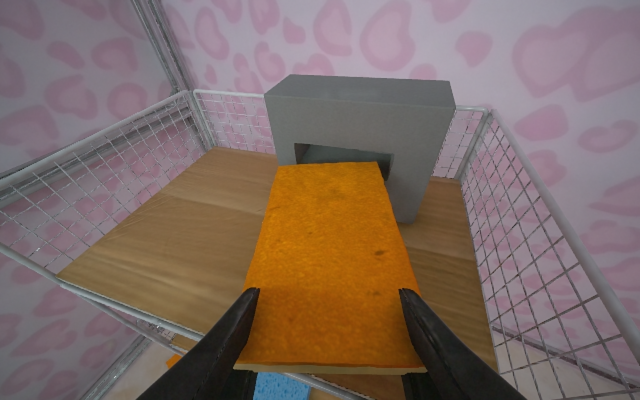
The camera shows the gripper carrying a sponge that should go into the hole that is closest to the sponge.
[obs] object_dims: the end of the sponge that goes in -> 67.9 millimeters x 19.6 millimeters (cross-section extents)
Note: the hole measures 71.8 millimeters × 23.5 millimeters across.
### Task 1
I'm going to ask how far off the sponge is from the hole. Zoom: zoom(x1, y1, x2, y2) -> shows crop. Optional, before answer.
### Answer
zoom(160, 70, 490, 400)
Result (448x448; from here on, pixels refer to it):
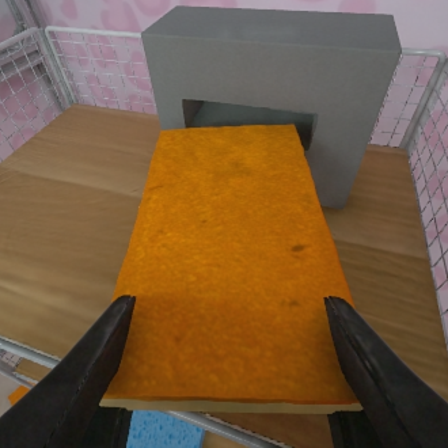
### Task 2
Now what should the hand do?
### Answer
Swing the sponge's back end 14.7° left and 8.6° away from the camera, pivoting on its leading end. Shift the sponge 5.7 mm right and 4.9 mm towards the camera. Then push it straight in.
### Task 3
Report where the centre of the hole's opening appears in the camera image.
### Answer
[245, 124]
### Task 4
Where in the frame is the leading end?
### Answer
[226, 139]
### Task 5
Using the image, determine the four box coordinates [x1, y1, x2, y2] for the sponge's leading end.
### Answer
[165, 122, 292, 153]
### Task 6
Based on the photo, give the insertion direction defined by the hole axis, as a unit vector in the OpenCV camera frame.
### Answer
[0.30, -0.68, 0.67]
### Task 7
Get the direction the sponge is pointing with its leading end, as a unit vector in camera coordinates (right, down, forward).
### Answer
[0.02, -0.66, 0.75]
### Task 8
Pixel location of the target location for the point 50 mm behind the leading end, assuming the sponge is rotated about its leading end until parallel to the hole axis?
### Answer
[192, 212]
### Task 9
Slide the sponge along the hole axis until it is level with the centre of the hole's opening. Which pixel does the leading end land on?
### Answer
[233, 126]
